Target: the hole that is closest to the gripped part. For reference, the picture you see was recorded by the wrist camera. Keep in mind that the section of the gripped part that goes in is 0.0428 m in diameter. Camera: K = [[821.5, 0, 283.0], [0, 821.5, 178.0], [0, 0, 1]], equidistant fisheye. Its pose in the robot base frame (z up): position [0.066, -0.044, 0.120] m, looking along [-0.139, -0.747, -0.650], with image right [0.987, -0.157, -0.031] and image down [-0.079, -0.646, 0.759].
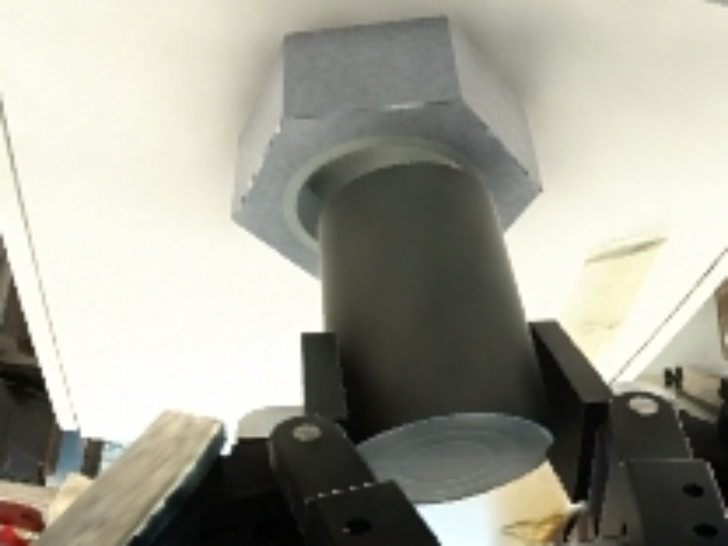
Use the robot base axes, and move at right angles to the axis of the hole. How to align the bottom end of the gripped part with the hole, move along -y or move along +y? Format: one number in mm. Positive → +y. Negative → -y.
-2.4
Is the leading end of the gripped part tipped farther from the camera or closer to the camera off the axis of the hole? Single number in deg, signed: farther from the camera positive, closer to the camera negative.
+2
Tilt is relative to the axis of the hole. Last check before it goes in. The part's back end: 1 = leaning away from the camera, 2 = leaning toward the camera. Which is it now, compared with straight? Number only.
2
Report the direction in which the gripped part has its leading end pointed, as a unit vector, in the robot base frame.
[-0.07, -0.04, -1.00]
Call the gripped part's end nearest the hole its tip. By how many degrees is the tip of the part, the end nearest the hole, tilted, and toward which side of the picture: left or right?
4° to the left
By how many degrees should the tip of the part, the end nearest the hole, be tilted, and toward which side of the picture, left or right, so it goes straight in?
4° to the right
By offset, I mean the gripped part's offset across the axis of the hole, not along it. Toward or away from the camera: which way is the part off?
Toward the camera
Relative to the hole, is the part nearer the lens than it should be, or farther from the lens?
Nearer
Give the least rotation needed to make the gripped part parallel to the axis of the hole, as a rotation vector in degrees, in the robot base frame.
[2, -4, 0]
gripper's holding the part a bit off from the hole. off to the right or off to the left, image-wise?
to the right
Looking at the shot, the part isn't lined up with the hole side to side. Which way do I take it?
Left
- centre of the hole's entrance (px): [386, 207]
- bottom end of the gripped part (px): [406, 222]
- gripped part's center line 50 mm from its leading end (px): [437, 411]
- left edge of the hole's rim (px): [296, 213]
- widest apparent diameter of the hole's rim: 180 px
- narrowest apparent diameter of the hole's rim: 113 px
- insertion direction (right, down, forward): [0.03, -0.76, 0.65]
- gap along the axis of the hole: 6.8 mm
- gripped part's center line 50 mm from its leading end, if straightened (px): [419, 417]
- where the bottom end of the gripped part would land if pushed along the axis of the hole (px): [404, 199]
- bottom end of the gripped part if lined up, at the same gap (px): [387, 229]
